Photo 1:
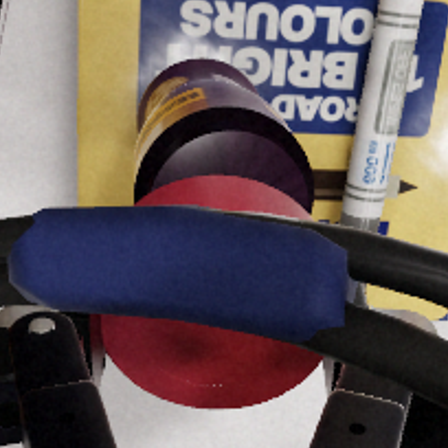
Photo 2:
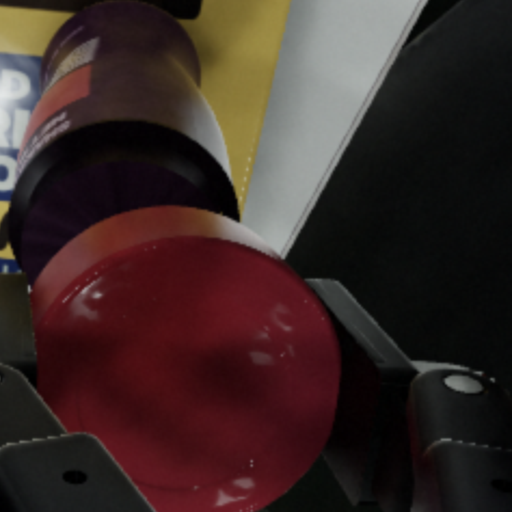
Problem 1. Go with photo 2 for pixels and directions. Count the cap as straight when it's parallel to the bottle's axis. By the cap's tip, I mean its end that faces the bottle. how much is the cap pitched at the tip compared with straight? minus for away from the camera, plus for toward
-14°

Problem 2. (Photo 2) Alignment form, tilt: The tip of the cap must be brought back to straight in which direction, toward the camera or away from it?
The tip must be brought back 14° toward the camera.

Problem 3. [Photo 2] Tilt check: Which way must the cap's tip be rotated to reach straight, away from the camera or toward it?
The tip must be rotated 14° toward the camera.

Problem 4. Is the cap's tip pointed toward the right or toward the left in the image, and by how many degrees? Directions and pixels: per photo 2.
Toward the left, 7°

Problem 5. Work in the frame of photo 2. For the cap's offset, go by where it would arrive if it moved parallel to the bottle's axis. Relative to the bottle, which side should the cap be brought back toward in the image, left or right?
Left

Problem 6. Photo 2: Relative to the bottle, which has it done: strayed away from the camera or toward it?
toward
